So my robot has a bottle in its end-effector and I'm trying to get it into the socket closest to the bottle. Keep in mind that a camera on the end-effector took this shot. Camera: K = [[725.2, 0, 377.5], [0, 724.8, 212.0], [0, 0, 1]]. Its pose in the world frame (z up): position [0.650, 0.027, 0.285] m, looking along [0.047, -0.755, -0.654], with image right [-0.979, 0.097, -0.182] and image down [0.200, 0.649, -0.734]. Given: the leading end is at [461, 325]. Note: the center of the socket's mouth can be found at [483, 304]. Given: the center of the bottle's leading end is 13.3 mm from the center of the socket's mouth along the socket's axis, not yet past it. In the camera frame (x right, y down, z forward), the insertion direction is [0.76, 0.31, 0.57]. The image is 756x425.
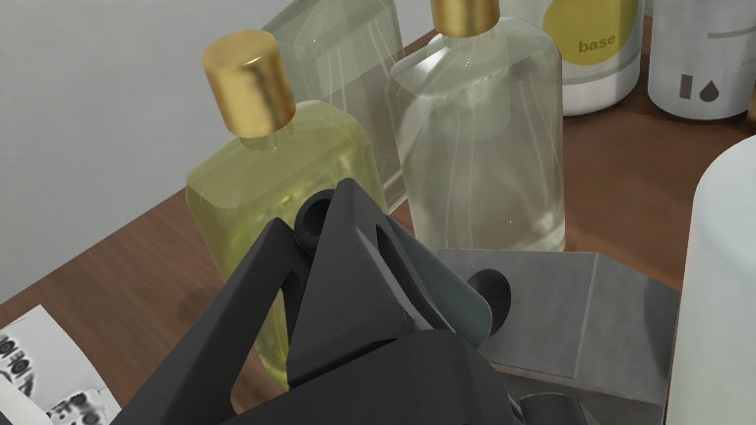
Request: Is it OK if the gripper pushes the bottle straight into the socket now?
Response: Not yet. Tilt the bottle's tail end 11 deg toward the bottom of the picture and 15 deg away from the viewer, pivoting on its leading end. Move the bottle 9.3 mm toward the top of the picture and 6.7 mm away from the viewer. Then slide it straight in.
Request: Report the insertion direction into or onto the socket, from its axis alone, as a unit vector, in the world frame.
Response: [-0.65, -0.16, -0.74]
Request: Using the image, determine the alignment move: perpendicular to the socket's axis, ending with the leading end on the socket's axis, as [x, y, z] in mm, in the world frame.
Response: [-0.8, -11.0, 3.0]
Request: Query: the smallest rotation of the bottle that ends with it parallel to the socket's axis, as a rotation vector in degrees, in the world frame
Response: [1, 18, -4]
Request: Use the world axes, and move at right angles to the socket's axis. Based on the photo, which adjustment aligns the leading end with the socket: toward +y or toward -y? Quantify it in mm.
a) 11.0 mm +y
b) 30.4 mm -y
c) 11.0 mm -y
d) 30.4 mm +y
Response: c
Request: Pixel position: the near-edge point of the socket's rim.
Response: [509, 312]
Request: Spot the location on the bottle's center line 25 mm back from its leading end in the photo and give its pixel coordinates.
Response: [425, 298]
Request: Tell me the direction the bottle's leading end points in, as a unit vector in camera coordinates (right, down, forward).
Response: [0.52, 0.45, 0.73]
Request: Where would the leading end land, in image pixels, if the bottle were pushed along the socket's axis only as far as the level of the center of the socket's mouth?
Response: [488, 334]
